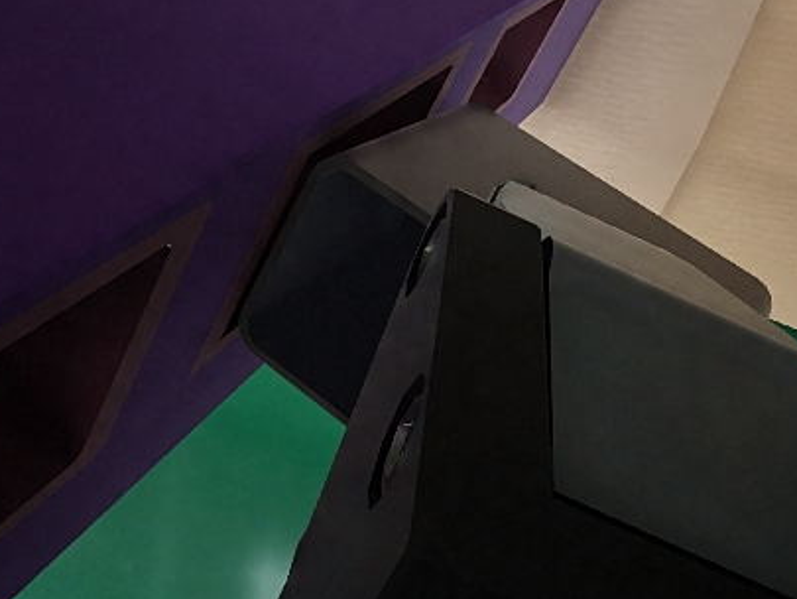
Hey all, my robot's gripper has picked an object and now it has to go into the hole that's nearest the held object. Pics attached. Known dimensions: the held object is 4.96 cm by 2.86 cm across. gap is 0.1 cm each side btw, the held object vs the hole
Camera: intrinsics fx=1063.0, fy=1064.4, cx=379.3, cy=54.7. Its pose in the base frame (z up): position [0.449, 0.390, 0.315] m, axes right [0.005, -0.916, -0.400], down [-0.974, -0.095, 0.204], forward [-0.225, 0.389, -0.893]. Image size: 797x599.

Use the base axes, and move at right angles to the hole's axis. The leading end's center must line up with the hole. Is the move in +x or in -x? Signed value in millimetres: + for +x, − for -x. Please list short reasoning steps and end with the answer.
Move down in the image ≈ -0.6 mm, along [-0.78, 0.39, 0.50]
Move away from the camera ≈ 5.0 mm, along [-0.44, 0.22, -0.87]
x: -0.6 × -0.78 + 5.0 × -0.44 = -1.7 mm
So: -1.7

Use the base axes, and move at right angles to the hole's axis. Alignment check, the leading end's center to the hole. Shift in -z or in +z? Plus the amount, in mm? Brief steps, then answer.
Move down in the image ≈ -0.6 mm, along [-0.78, 0.39, 0.50]
Move away from the camera ≈ 5.0 mm, along [-0.44, 0.22, -0.87]
z: -0.6 × 0.5 + 5.0 × -0.87 = -4.6 mm
So: -z, 4.6 mm

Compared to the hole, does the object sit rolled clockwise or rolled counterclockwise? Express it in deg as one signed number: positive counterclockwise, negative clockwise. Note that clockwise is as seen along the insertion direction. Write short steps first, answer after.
Across its leading end, its midline runs from (321, 274) to (403, 119)
Matched to the hole, that would run from (326, 271) to (399, 121)
So it's rolled about 6° clockwise
So: -6

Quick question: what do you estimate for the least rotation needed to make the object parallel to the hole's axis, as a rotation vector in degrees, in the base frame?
[3, -2, -1]

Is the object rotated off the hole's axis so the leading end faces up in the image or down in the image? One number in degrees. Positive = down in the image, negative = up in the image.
-1

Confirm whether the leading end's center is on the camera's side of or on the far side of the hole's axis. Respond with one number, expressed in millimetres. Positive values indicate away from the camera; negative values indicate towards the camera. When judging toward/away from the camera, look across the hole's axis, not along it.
-5.0

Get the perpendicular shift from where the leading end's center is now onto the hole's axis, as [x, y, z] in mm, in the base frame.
[-1.8, 0.9, -4.6]

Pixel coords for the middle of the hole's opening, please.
(350, 186)

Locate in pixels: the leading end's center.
(361, 198)

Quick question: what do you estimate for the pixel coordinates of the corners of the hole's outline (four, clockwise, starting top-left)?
(309, 154), (455, 62), (378, 208), (219, 341)

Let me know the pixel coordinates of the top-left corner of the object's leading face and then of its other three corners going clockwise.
(321, 150), (463, 97), (390, 232), (230, 329)

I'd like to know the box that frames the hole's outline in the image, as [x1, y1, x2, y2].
[219, 62, 455, 341]

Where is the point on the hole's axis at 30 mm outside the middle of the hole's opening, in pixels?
(524, 304)

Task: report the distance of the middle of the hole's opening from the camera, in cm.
15.7 cm

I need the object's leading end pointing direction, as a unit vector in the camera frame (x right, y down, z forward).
[-0.80, -0.51, 0.31]

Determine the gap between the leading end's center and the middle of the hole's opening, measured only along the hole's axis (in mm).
3.4 mm

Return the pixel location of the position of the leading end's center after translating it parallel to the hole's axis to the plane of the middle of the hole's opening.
(342, 185)

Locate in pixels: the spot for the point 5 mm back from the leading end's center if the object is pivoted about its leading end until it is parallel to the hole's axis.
(390, 218)
